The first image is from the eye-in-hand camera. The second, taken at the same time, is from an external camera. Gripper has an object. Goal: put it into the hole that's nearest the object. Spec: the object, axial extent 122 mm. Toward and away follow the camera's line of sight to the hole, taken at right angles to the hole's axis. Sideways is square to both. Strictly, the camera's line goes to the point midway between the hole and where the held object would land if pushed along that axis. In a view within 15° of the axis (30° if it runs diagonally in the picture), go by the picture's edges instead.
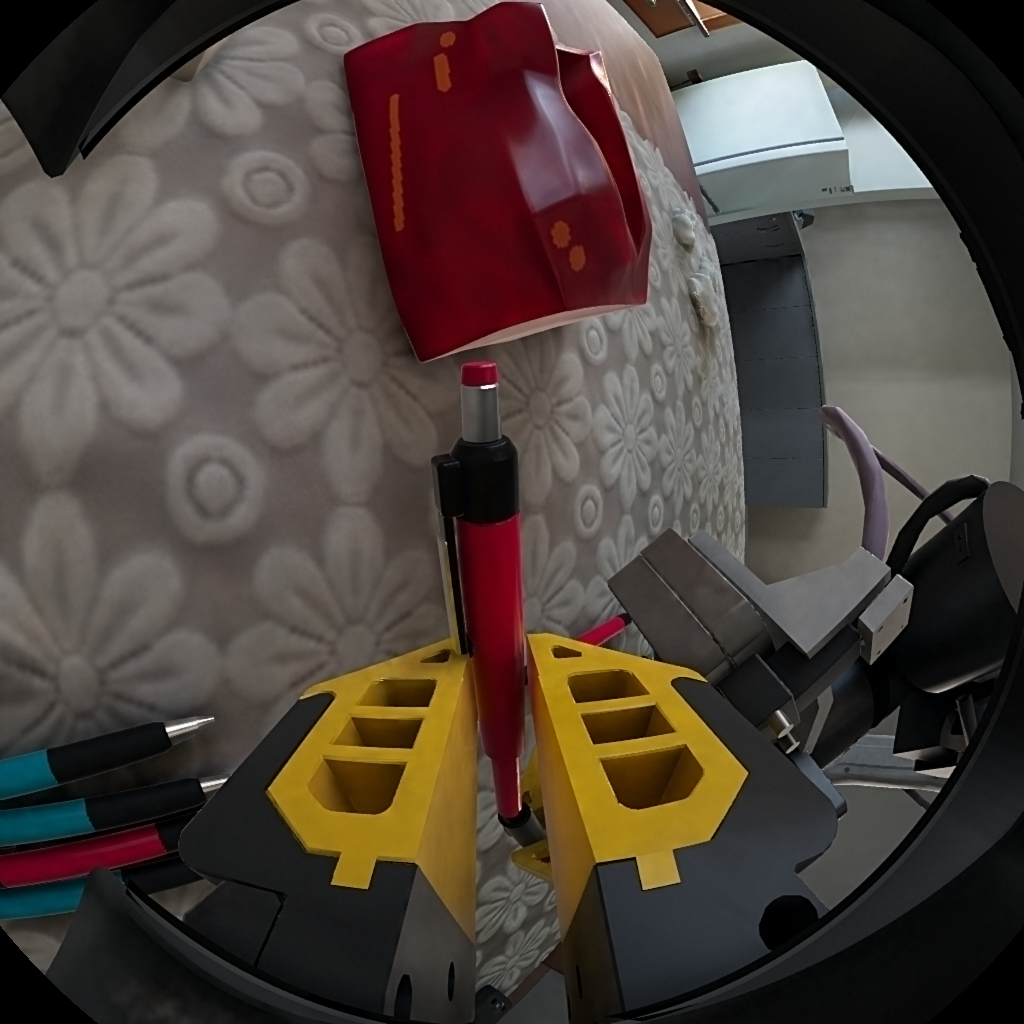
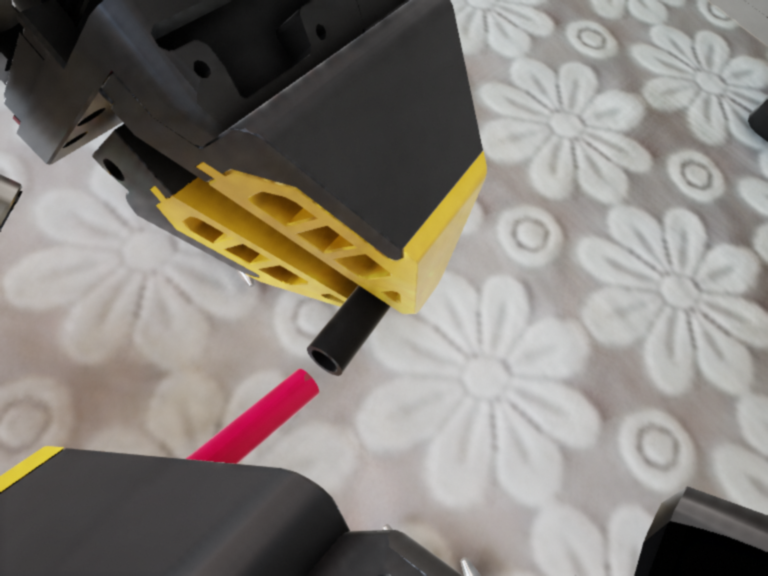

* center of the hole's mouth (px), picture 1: [514, 813]
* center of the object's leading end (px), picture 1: [509, 807]
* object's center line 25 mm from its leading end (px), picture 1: [505, 765]
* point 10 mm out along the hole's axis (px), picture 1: [506, 802]
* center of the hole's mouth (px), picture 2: [324, 361]
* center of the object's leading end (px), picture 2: [307, 381]
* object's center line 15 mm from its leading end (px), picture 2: [255, 424]
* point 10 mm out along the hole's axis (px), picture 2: [298, 394]
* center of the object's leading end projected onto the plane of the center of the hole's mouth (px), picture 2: [324, 361]
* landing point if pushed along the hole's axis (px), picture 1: [514, 813]
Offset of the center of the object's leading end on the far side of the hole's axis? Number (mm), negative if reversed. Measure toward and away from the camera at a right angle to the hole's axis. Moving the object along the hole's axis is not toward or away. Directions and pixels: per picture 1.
0.0
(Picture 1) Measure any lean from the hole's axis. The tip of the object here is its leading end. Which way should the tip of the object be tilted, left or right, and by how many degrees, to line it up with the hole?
Right, 13 degrees
